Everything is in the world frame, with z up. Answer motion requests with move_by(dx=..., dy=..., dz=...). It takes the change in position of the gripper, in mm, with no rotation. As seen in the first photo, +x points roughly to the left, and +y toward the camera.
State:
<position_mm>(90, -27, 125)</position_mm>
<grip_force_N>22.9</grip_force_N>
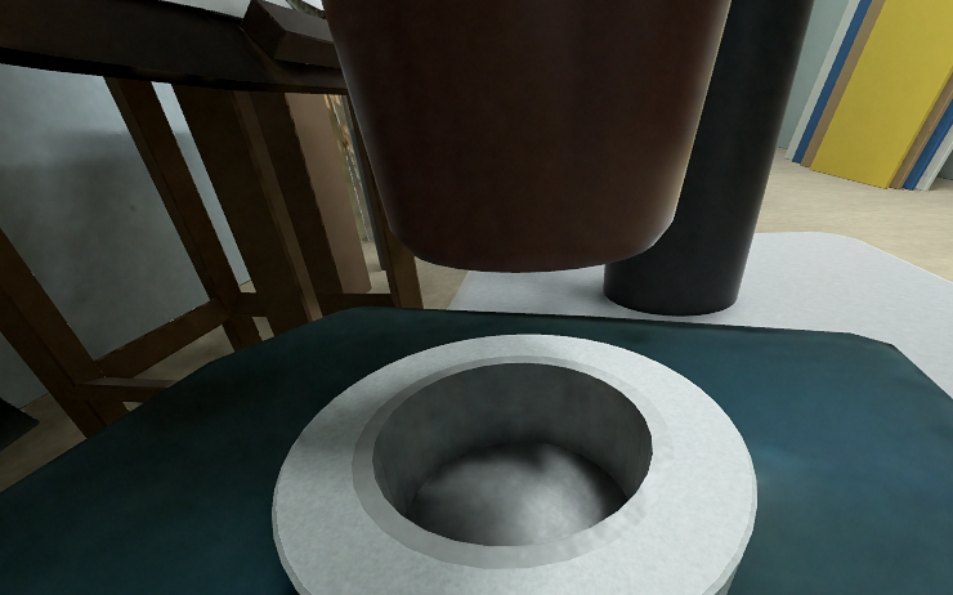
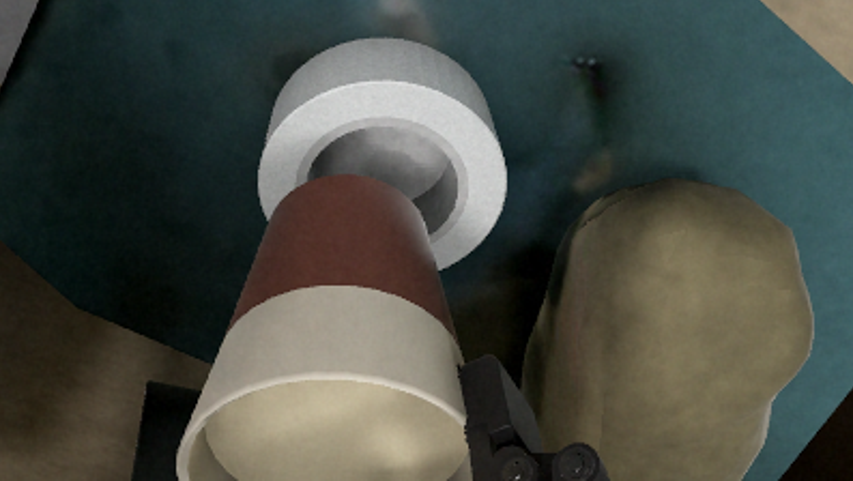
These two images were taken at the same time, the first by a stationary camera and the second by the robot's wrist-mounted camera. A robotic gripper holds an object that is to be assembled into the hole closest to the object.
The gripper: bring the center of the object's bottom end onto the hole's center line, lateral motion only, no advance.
move_by(dx=5, dy=13, dz=0)
